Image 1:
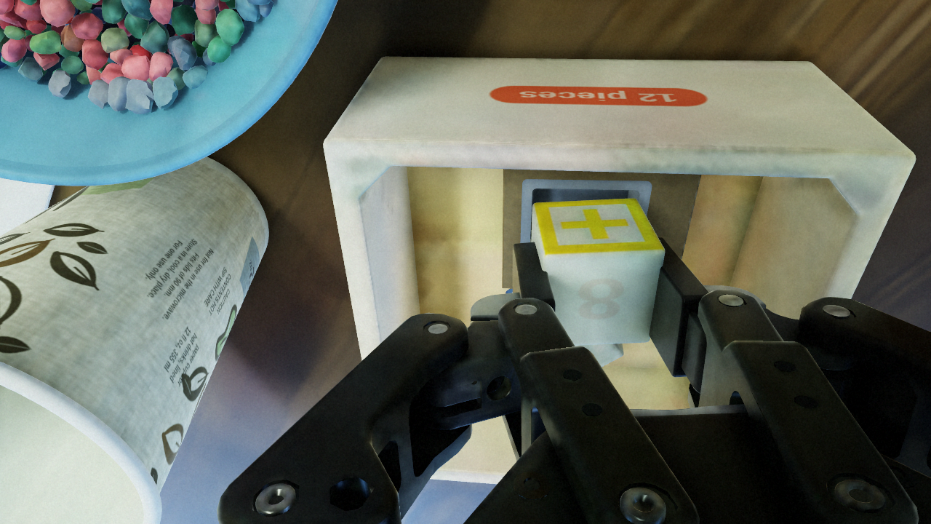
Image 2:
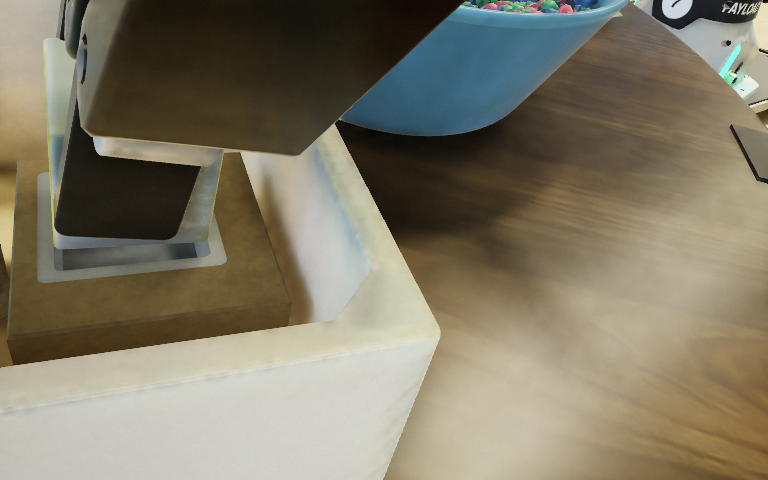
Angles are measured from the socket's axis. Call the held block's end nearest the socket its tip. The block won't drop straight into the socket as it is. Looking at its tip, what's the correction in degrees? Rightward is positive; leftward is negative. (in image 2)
+3.9°
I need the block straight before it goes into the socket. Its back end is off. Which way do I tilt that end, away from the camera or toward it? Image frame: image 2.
Away from the camera.
